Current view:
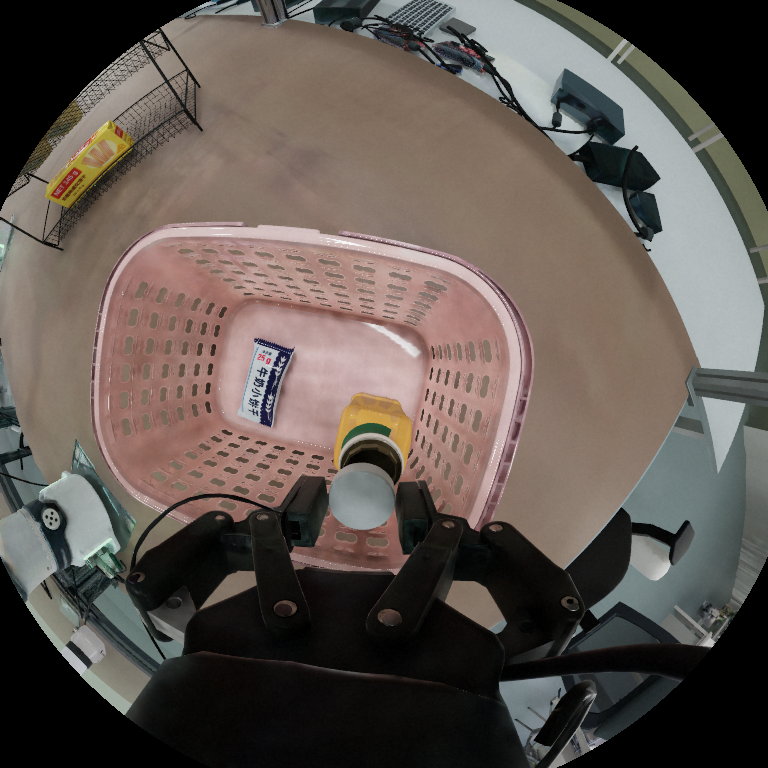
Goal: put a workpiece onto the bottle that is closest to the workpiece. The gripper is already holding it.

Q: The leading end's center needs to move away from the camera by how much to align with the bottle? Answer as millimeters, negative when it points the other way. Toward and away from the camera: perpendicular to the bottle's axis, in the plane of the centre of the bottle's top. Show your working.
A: Leading end at (362, 492), bottle at (370, 473)
Gap along the axis ≈ 3.2 mm
Pushed straight on, it lands at (362, 490)
Its miss has a component of 17.8 px farther from the camera
Scale that way ≈ 1.5 px/mm
Offset = 17.8 / 1.5 = 11.9 mm
Final answer: -11.9
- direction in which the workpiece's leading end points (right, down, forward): [-0.02, -0.05, 1.00]
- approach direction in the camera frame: [-0.02, -0.08, 1.00]
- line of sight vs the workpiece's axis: 24°
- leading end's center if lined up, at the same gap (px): (370, 475)
